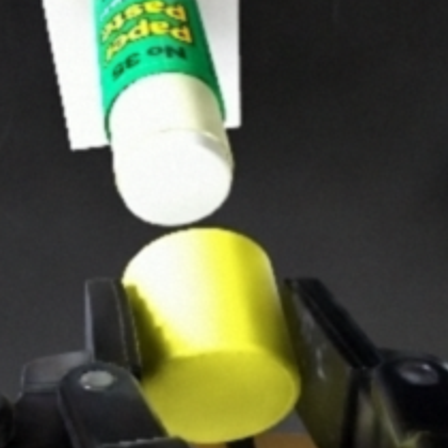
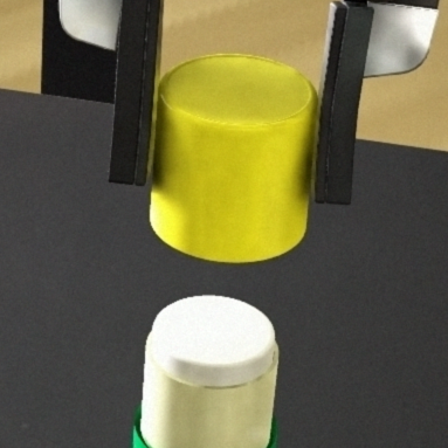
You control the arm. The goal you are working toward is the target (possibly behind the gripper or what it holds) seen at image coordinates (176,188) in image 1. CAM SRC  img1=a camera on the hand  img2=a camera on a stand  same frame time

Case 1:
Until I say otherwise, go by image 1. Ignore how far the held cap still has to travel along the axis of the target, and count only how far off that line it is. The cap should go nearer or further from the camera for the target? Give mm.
Nearer, 2 mm.
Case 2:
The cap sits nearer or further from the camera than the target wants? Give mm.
Further, 2 mm.
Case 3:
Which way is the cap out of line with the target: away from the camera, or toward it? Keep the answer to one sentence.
It is out of line away from the camera.
